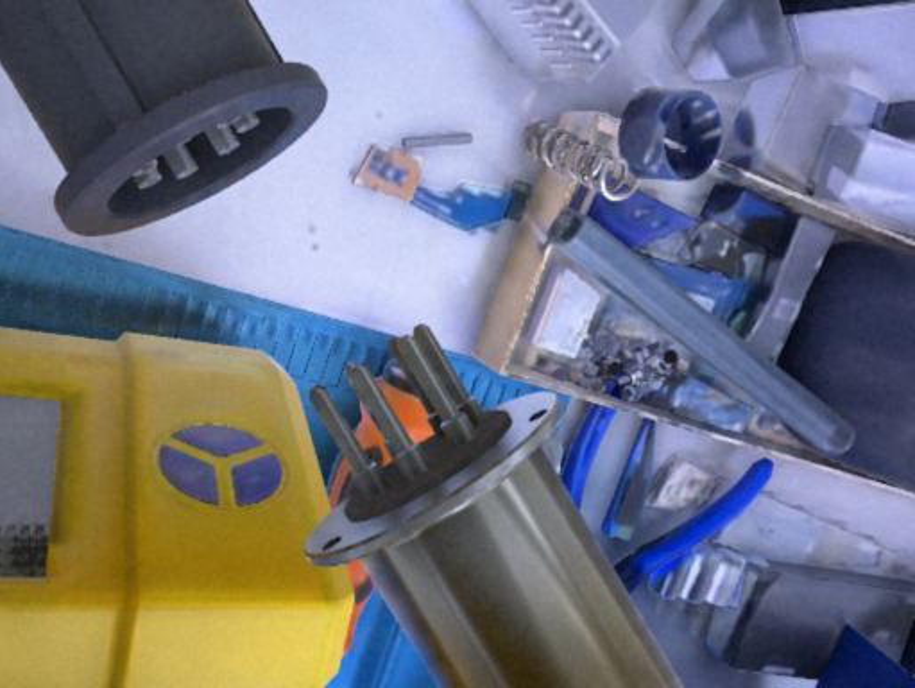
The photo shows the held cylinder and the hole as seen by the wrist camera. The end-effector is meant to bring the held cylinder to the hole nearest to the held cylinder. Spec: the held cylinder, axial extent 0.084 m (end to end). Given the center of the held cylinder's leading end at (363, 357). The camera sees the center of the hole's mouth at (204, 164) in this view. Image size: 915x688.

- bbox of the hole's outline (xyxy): [109, 109, 293, 216]
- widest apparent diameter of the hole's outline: 206 px
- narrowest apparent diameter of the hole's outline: 52 px
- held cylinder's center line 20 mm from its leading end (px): (469, 531)
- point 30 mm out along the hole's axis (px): (351, 411)
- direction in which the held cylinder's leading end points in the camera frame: [-0.51, -0.86, -0.08]
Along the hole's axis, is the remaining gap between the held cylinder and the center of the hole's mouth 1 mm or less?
no
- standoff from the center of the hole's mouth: 25.4 mm
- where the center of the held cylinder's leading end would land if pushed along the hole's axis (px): (226, 125)
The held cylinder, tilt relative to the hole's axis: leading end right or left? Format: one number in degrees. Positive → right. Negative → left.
-1
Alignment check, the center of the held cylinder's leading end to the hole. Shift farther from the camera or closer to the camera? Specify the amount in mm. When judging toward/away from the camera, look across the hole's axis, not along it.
8.8 mm farther
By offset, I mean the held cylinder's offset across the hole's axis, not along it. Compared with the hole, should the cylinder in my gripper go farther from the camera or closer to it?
It should go farther from the camera.
